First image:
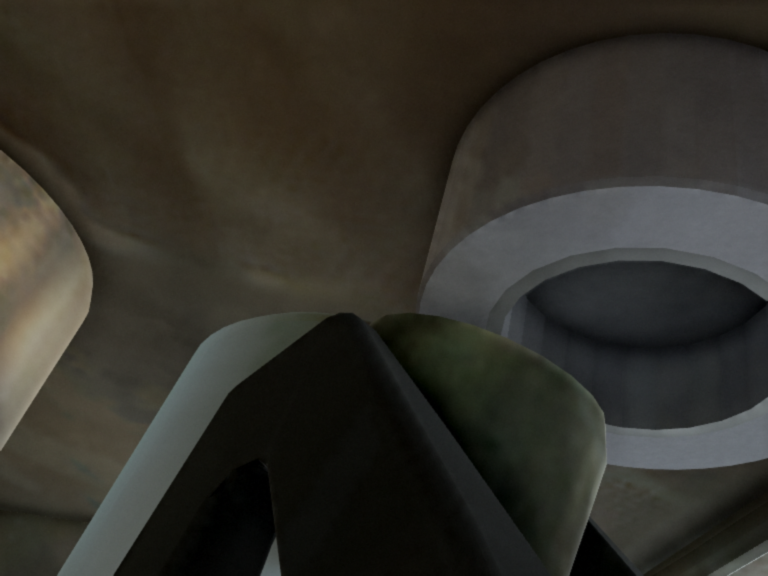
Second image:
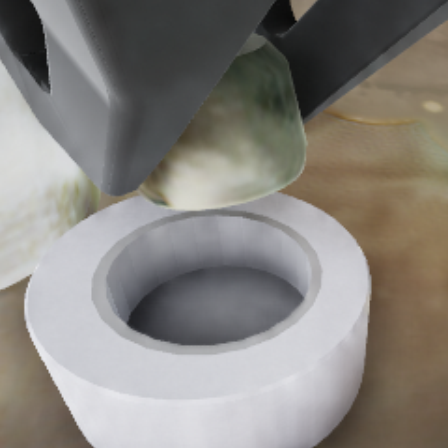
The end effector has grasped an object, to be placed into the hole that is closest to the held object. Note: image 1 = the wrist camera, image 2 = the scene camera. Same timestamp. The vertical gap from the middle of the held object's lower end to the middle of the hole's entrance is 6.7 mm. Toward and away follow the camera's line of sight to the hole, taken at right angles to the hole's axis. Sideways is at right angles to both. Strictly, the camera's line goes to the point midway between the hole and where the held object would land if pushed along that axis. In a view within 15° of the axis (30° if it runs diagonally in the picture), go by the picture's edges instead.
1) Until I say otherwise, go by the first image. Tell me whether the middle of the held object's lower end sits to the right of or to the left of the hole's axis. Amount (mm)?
left, 13 mm
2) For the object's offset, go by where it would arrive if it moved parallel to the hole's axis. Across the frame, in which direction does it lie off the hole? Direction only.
left
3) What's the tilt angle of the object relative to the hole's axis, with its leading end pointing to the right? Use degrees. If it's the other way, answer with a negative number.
13.0
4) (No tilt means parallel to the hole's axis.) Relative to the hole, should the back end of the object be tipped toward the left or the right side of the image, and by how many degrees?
Toward the right side, 13.0 degrees
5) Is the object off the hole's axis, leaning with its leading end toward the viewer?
yes
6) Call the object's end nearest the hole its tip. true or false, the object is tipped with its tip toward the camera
true
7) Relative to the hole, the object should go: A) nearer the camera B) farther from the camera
B
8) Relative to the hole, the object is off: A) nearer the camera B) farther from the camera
A
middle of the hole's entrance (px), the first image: [639, 354]
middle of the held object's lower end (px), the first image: [480, 383]
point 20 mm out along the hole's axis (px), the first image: [631, 567]
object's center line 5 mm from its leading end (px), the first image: [459, 434]
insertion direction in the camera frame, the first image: [0.22, -0.75, 0.62]
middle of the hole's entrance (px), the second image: [214, 273]
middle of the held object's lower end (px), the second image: [226, 174]
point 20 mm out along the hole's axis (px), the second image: [191, 145]
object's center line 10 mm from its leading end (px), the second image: [202, 104]
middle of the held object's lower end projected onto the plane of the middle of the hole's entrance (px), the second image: [231, 211]
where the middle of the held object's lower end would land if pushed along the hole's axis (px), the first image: [491, 324]
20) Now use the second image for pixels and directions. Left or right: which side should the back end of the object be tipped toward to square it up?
Right
